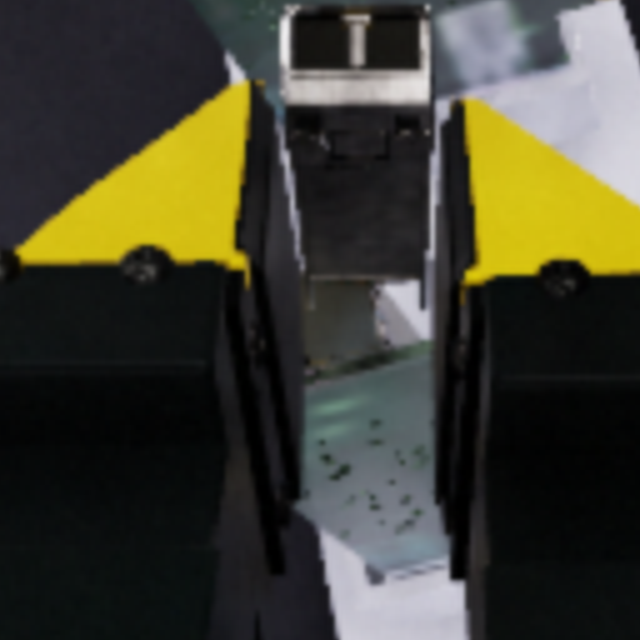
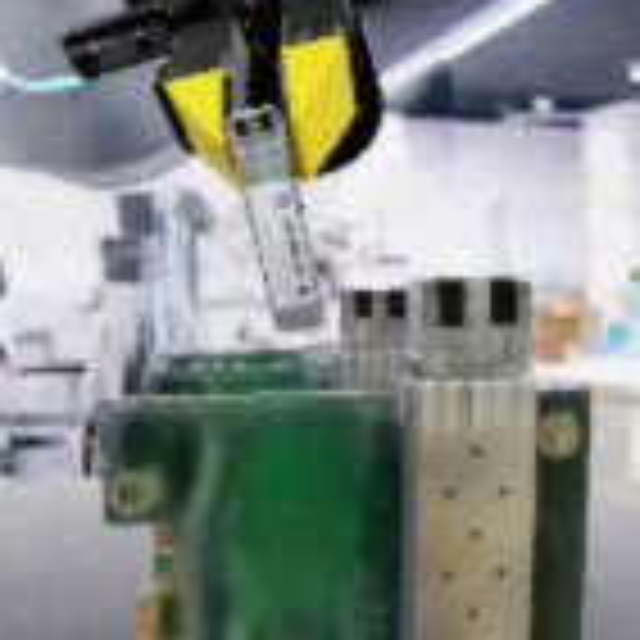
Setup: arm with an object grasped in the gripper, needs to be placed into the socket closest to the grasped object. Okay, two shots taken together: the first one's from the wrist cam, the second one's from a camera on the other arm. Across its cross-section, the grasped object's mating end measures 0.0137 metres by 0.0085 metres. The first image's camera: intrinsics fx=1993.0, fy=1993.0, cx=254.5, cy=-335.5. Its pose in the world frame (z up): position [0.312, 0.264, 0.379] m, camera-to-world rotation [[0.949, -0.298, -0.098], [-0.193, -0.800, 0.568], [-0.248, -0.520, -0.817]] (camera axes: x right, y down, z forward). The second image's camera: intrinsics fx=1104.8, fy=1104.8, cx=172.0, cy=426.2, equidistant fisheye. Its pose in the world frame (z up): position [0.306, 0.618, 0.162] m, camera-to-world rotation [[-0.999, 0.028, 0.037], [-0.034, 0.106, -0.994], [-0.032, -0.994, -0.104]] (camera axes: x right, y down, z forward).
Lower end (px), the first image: (367, 276)
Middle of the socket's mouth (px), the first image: (311, 318)
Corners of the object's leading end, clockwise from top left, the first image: (306, 239), (427, 240), (429, 313), (305, 313)
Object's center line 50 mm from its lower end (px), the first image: (358, 79)
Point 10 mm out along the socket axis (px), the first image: (291, 295)
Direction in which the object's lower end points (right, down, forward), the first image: [0.06, 0.61, 0.79]
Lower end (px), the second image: (303, 328)
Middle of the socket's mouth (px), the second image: (333, 341)
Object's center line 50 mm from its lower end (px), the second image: (258, 139)
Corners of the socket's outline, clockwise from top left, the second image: (304, 341), (357, 340), (362, 341), (308, 342)
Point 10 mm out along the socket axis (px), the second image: (332, 302)
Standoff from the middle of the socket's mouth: 3.7 mm
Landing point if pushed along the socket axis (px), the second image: (303, 342)
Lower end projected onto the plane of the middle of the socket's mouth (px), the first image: (373, 285)
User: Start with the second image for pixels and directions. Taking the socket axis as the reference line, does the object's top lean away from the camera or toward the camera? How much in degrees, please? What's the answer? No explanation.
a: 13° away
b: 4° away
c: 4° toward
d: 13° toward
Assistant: c
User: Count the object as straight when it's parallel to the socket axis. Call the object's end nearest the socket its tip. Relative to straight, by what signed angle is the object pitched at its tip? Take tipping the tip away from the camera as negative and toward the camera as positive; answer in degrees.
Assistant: -4°
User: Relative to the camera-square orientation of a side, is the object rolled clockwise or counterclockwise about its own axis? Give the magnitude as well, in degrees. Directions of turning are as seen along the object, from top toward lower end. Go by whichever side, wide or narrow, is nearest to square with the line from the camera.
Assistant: Hard to tell from this view: probably between 39° clockwise and 1° counterclockwise. A closer look or another angle would help.
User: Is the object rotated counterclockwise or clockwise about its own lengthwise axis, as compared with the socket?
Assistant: Clockwise
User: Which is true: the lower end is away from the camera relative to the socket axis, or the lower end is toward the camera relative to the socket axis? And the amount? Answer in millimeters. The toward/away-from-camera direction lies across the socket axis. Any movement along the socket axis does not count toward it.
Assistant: Toward, 2.5 mm
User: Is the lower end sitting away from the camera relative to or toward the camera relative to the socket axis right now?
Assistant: Toward
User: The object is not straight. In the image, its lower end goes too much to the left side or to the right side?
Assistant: right
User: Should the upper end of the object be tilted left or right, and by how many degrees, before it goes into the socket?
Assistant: Right, 11 degrees
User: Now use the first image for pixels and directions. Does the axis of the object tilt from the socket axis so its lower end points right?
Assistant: No
